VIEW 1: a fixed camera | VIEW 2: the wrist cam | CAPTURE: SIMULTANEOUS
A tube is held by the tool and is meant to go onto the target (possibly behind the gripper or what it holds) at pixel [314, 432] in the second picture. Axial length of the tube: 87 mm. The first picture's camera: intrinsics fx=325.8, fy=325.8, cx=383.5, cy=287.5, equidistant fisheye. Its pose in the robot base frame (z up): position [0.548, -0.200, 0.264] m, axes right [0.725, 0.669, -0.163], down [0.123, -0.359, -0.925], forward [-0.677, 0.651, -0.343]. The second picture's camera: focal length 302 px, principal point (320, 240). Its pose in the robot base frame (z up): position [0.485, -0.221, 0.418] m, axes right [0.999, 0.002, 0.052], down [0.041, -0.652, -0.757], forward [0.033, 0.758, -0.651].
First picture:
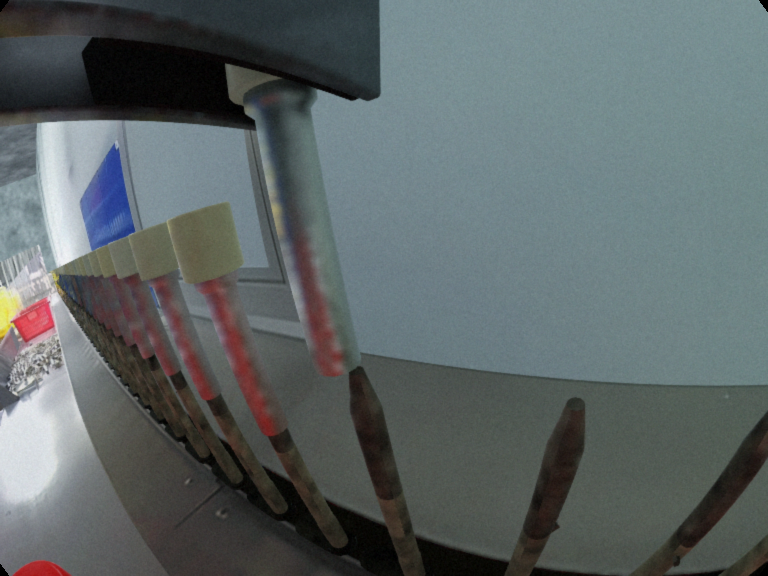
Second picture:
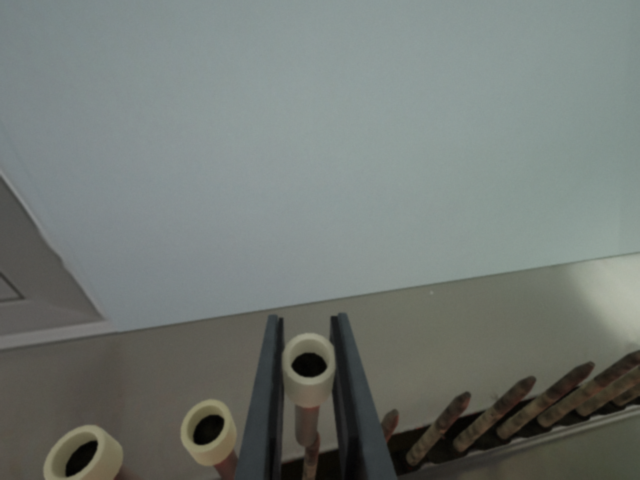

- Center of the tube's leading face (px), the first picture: (337, 362)
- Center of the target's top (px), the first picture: (355, 370)
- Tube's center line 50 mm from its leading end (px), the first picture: (290, 157)
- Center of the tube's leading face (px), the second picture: (305, 434)
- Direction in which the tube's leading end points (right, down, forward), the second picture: [-0.05, 0.76, 0.65]
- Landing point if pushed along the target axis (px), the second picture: (305, 435)
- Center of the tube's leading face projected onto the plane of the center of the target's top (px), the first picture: (339, 368)
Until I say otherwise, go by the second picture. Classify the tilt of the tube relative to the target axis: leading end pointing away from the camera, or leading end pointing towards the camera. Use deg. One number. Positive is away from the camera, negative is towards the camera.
0
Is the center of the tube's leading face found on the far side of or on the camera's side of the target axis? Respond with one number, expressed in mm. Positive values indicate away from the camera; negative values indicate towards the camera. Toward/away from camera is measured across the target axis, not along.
-1.9
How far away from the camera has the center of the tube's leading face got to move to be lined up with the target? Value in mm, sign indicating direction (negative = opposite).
1.9
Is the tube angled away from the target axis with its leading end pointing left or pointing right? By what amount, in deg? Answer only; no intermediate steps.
0°
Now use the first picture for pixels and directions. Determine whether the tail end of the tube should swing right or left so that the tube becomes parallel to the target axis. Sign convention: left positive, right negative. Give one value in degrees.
0
